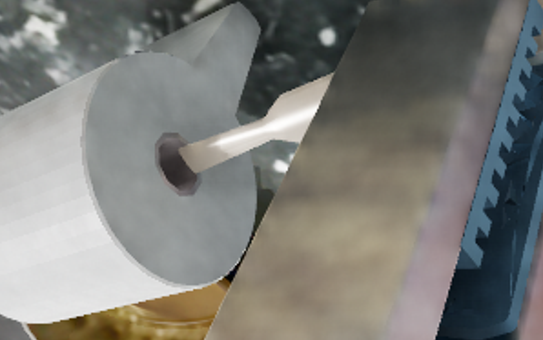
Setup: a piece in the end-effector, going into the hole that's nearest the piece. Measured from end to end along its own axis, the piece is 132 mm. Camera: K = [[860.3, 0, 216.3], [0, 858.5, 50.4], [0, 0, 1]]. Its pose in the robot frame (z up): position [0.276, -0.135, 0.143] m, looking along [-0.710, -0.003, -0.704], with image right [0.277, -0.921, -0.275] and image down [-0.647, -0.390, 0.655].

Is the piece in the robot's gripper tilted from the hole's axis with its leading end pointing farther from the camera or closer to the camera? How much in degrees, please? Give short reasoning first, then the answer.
Leading end at (187, 161)
20 mm back along its center line: (277, 124)
If it were straight, that would be at (273, 130)
The difference has a component of 6.8 px farther from the camera
At about 3.43 px/mm, that's 6.8 / 3.43 = 2.0 mm
Its rear end leans asin(2.0 / 20) = 6° that way, so its leading end points closer to the camera
=> closer, 6°

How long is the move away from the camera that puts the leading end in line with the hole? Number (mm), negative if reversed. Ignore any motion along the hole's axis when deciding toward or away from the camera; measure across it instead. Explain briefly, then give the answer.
Leading end at (187, 161), hole at (178, 163)
Gap along the axis ≈ 3.5 mm
Pushed straight in, it lands at (173, 166)
Its miss has a component of 5.6 px closer to the camera
Scale that way ≈ 3.67 px/mm
Offset = 5.6 / 3.67 = 1.5 mm
=> 1.5

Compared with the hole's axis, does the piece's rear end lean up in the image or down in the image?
up

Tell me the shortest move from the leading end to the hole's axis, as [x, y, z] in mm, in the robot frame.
[-0.5, -0.7, -1.3]

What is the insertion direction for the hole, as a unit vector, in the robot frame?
[-0.84, 0.54, 0.00]
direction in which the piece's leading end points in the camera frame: [-0.78, 0.37, 0.51]
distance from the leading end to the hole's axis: 1.5 mm
